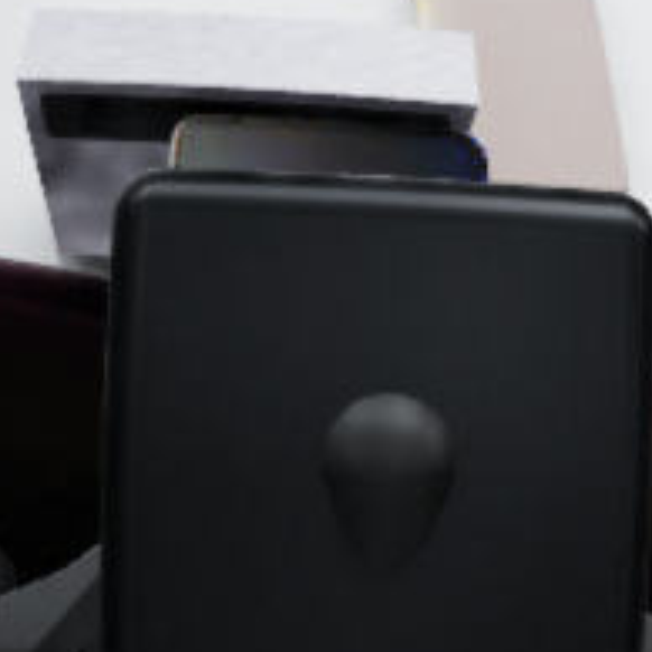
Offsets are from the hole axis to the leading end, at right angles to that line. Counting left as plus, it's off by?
-22 mm

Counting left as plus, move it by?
22 mm

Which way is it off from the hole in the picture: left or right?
Right

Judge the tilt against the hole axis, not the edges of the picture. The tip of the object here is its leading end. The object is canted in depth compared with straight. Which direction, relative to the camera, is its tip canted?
Toward the camera
